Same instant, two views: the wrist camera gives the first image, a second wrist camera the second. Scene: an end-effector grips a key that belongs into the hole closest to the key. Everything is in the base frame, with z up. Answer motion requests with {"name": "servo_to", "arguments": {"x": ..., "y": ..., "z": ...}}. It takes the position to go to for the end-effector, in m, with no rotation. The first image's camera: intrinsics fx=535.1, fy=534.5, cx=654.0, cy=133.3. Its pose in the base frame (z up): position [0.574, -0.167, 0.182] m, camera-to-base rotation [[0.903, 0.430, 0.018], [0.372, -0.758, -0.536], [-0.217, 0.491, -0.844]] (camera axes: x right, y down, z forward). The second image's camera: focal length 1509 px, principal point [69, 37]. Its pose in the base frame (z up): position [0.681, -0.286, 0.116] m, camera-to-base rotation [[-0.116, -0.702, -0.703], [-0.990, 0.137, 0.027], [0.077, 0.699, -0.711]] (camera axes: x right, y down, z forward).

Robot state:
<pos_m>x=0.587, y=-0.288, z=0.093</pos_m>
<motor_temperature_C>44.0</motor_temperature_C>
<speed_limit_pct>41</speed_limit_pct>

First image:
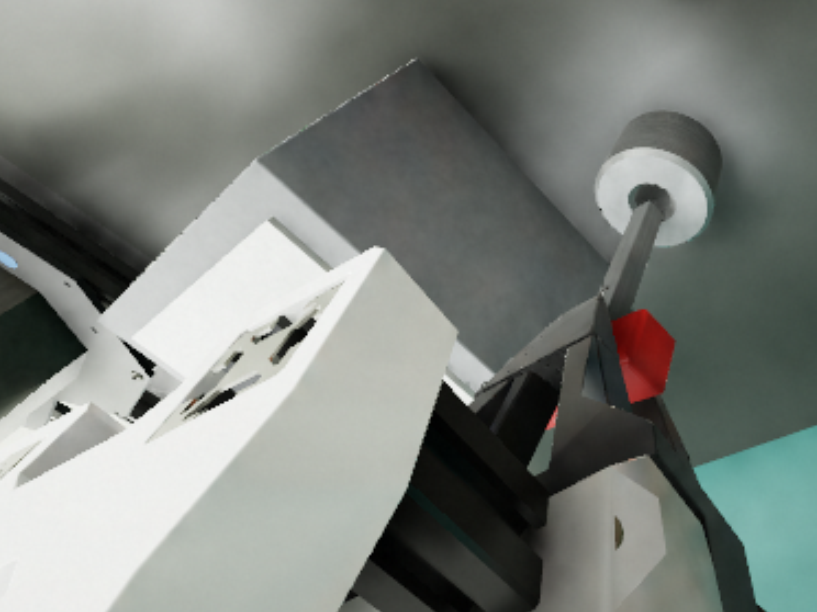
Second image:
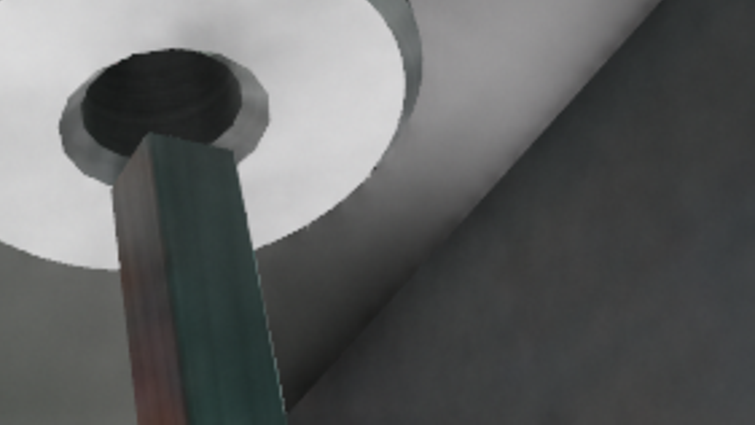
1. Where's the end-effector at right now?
x=0.587, y=-0.288, z=0.093
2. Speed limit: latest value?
41%
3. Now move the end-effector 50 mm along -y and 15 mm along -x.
{"name": "servo_to", "arguments": {"x": 0.572, "y": -0.338, "z": 0.093}}
